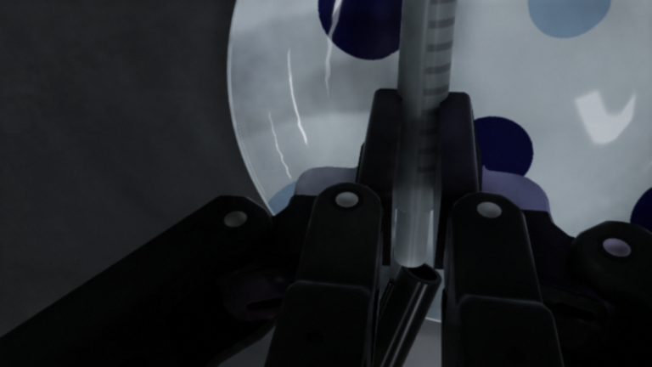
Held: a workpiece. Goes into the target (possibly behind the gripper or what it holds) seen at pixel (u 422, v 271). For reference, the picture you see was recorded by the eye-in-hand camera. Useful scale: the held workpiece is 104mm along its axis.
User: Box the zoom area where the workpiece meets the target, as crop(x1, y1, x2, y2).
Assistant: crop(330, 160, 490, 320)
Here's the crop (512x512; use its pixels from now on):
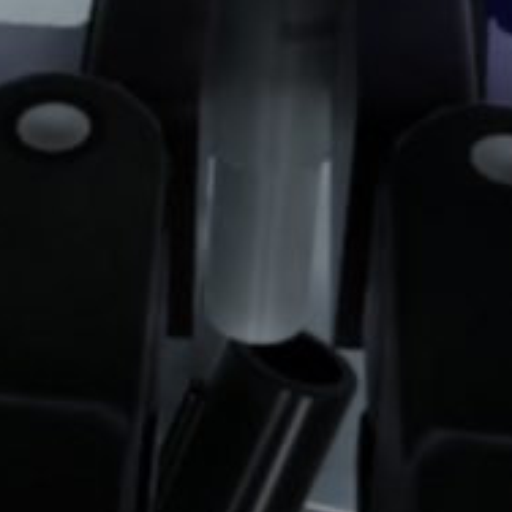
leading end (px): (255,310)
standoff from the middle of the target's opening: 5.5 mm
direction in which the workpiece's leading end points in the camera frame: [0.02, 0.85, 0.52]
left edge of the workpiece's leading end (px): (206,299)

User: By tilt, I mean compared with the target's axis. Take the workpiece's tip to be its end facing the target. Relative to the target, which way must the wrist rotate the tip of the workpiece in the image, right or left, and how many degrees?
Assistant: Left, 15 degrees

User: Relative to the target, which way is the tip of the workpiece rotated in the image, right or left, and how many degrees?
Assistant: Right, 15 degrees
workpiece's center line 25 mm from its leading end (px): (275,58)
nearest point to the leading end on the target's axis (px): (318,303)
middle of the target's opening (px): (294,355)

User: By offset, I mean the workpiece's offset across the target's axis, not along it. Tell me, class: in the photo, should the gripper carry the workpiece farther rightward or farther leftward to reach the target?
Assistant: It should carry it farther rightward.

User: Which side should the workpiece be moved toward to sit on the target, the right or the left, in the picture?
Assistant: right
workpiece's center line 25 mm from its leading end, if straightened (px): (371,50)

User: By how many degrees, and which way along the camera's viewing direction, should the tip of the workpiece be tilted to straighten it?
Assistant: 16° toward the camera

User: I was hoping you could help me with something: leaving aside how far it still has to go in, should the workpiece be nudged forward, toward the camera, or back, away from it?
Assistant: back

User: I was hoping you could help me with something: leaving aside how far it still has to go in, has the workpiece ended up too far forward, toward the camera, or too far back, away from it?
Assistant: forward
